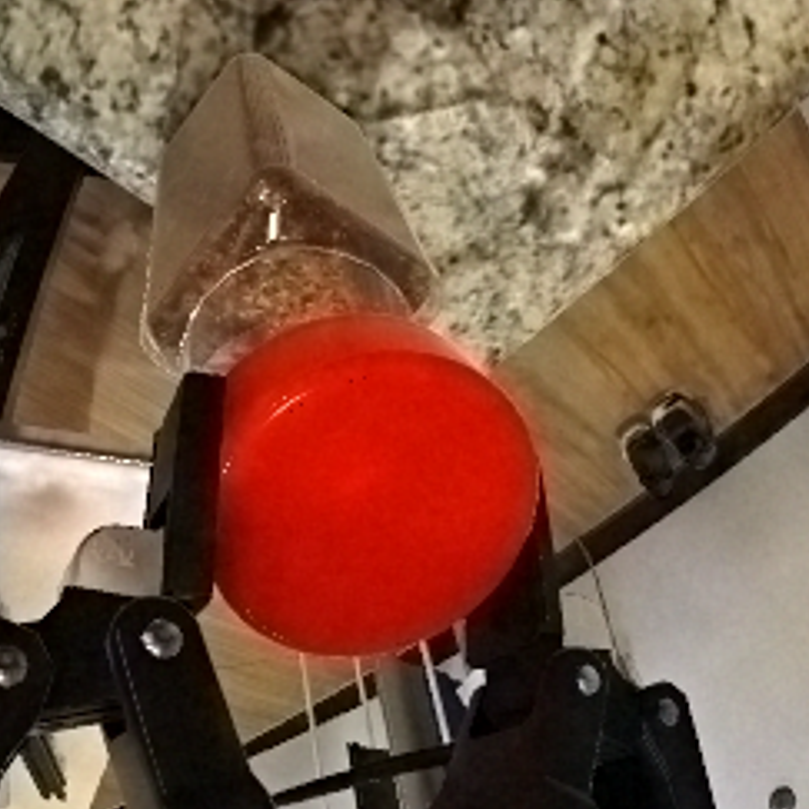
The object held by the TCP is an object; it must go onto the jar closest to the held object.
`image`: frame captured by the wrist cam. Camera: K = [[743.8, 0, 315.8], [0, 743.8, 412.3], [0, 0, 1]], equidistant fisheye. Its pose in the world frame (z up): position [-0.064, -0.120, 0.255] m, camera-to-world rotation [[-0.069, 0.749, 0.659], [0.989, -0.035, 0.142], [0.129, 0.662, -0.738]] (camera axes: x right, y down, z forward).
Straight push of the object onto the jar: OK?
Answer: Not yet. Tilt the object's rear end 8.7° to the left and 18.1° away from the viewer, pivoting on its leading end. Move the object 0.0048 m to the left and 0.0036 m away from the viewer. Then push it straight on.

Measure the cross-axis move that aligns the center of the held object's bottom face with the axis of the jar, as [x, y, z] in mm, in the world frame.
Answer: [4.6, -3.8, 0.0]

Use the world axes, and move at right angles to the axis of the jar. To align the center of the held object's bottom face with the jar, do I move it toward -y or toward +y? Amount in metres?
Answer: 0.0038 m -y

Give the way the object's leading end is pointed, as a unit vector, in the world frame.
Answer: [0.33, -0.08, -0.94]

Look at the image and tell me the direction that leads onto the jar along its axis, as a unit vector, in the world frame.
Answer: [0.00, 0.00, -1.00]

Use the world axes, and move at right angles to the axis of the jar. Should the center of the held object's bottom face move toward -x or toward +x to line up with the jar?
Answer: +x
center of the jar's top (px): (312, 415)
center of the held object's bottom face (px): (347, 464)
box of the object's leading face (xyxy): [188, 311, 491, 593]
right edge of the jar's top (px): (435, 390)
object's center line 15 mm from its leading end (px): (371, 504)
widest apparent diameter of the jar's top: 250 px
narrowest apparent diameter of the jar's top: 185 px
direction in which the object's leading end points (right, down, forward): [-0.22, -0.37, 0.90]
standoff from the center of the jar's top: 0.0186 m
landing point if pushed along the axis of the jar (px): (332, 397)
